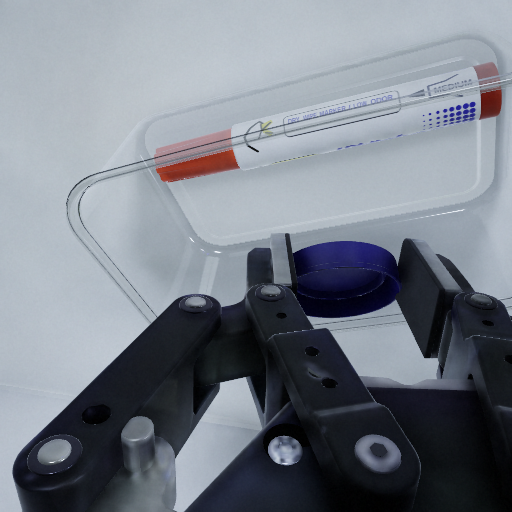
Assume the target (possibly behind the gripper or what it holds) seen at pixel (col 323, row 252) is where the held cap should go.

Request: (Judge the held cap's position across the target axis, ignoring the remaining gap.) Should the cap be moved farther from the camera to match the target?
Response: Yes
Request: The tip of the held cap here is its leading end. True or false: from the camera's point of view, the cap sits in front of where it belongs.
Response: True
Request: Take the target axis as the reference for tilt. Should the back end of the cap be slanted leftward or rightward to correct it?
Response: It should be slanted leftward.
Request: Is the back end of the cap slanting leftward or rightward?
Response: It slants rightward.
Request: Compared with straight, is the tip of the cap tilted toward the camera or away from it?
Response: The tip is tilted 13° toward the camera.
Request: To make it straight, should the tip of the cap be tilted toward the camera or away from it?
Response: The tip should be tilted 13° away from the camera.
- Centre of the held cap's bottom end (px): (336, 270)
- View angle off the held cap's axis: 63°
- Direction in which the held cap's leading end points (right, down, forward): [0.00, -0.87, 0.49]
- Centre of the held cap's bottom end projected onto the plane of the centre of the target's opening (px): (334, 242)
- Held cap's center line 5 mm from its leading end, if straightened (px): (337, 281)
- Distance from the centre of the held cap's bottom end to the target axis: 6.7 mm
